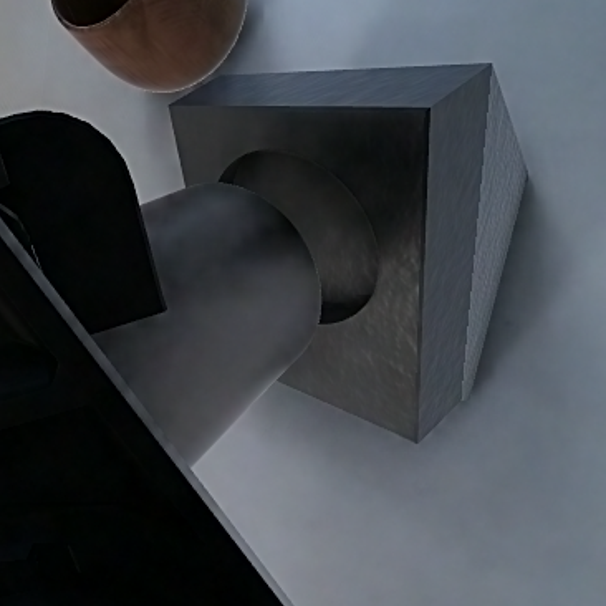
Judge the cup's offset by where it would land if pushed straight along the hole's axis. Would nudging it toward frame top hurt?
Yes
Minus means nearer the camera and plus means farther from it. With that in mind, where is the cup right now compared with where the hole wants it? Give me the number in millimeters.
-4.8 mm
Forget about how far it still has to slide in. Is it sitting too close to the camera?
Yes
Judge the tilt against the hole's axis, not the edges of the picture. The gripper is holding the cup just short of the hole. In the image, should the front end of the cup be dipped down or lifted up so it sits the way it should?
up
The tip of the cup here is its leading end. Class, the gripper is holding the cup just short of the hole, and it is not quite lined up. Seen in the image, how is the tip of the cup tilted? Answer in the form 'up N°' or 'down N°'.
down 2°
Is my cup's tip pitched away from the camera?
Yes.
